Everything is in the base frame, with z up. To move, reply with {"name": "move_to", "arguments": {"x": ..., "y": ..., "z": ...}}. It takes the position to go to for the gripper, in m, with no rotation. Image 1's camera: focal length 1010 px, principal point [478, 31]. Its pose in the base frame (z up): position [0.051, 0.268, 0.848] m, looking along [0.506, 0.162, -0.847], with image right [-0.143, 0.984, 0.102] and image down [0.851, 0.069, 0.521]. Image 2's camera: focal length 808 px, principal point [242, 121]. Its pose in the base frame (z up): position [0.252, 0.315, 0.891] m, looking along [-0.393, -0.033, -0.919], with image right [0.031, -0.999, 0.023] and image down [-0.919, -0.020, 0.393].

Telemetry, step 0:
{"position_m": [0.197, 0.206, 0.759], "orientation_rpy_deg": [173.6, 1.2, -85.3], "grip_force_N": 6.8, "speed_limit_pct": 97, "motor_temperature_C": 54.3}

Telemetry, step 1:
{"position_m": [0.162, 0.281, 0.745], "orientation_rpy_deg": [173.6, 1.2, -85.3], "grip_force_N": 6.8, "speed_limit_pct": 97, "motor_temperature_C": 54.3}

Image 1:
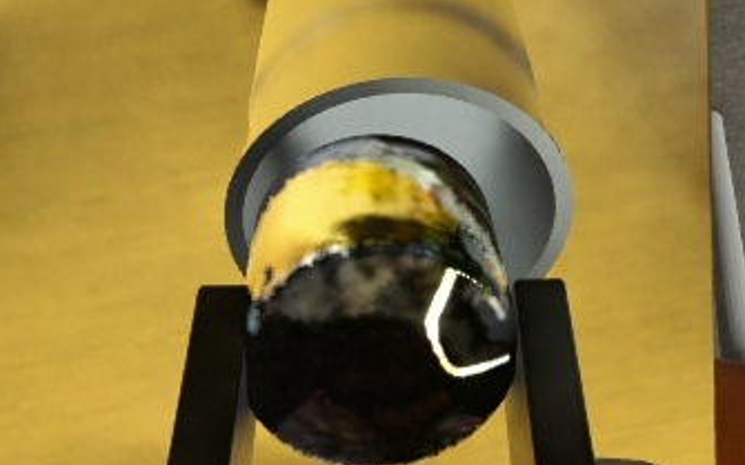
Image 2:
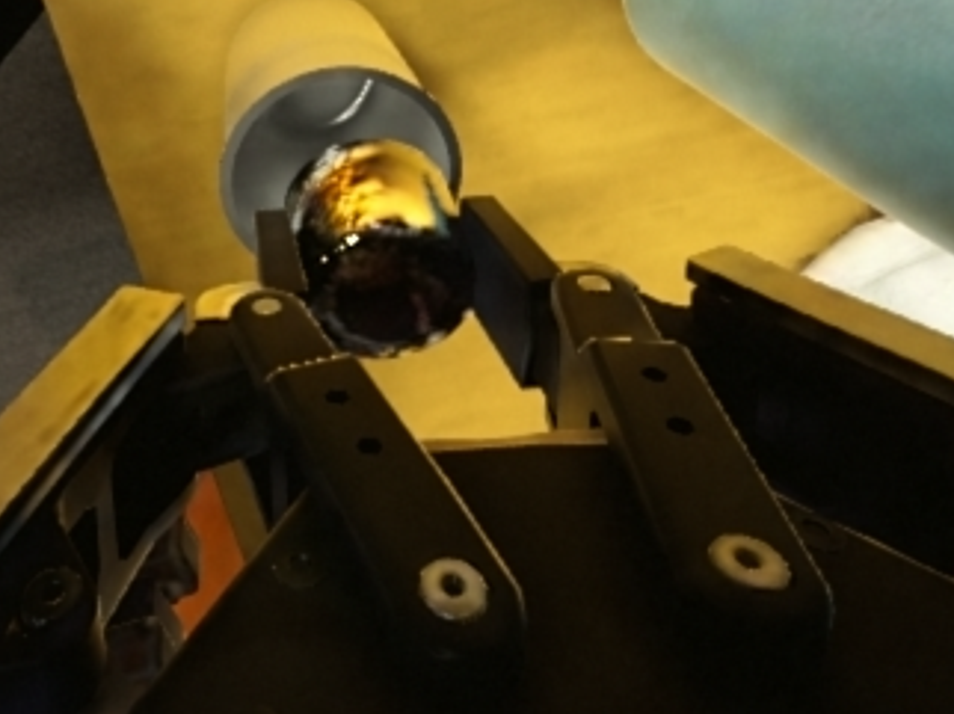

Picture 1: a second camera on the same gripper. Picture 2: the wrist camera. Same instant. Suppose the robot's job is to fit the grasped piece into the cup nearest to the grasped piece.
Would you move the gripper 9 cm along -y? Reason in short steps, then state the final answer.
Now at [0.162, 0.281, 0.745]
Move by [0.000, -0.090, 0.000]
x: 0.162 + 0.000 = 0.162
y: 0.281 - 0.090 = 0.191
z: 0.745 + 0.000 = 0.745
Answer: {"name": "move_to", "arguments": {"x": 0.162, "y": 0.191, "z": 0.745}}
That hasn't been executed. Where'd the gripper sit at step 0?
[0.197, 0.206, 0.759]
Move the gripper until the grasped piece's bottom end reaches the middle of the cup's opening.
{"name": "move_to", "arguments": {"x": 0.165, "y": 0.286, "z": 0.737}}
